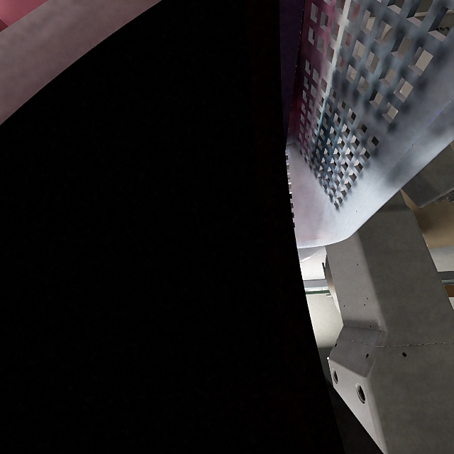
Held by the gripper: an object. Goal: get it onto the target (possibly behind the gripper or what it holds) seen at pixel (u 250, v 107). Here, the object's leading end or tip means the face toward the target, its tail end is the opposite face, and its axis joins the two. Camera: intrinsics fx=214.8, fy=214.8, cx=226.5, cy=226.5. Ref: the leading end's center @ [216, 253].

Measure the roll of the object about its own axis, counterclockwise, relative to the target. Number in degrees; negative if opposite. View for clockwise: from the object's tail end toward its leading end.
0
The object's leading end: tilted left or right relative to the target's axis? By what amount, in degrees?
Left, 1°
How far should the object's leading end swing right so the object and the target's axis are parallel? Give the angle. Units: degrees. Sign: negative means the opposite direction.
1
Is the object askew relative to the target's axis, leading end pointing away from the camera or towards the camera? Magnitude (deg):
Away, 7°
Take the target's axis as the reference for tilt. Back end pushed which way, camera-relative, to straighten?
Away from the camera.
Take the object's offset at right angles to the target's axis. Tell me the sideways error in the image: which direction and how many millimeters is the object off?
Left, 28.1 mm
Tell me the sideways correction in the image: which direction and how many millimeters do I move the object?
Right, 28.1 mm
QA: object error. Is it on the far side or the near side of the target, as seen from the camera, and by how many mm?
Far side, 19.5 mm
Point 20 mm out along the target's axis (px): [253, 130]
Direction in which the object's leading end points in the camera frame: [-0.06, -0.87, 0.48]
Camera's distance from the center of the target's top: 16.0 cm
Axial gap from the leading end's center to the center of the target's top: 90.6 mm
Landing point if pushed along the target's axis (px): [211, 134]
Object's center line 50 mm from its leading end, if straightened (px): [220, 351]
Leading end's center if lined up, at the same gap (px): [267, 240]
